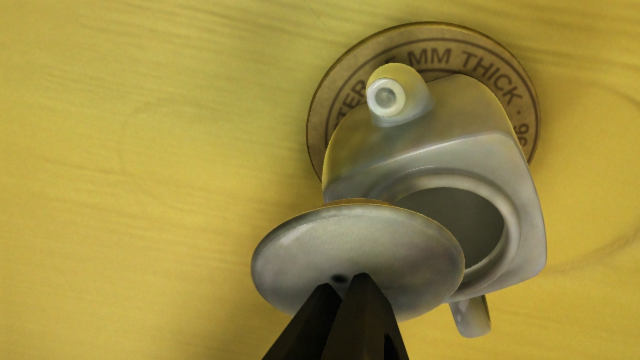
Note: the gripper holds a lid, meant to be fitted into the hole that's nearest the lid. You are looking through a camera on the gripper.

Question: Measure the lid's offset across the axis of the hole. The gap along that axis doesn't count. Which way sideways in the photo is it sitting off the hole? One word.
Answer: left
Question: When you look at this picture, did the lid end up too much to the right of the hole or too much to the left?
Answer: left
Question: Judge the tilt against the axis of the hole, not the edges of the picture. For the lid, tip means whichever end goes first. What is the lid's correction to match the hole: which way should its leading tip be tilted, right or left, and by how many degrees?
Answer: Right, 2.4 degrees
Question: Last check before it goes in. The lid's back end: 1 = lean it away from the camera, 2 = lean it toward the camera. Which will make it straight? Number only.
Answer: 2
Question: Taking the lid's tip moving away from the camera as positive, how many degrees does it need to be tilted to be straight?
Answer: 14.2°
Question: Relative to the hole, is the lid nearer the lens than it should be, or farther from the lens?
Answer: Nearer
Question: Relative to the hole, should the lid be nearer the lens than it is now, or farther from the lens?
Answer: Farther
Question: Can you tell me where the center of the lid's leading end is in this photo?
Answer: (355, 240)
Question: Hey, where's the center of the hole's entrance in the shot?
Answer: (439, 244)
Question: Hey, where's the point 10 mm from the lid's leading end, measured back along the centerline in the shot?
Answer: (356, 270)
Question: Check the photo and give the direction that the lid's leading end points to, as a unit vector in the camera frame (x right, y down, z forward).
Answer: [0.01, -0.73, 0.68]
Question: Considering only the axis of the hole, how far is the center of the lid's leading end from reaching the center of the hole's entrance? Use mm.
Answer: 11.7 mm
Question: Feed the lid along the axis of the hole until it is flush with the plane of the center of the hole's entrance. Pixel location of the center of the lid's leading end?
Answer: (356, 214)
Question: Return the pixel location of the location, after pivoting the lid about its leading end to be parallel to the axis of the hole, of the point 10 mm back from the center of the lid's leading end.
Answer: (353, 264)
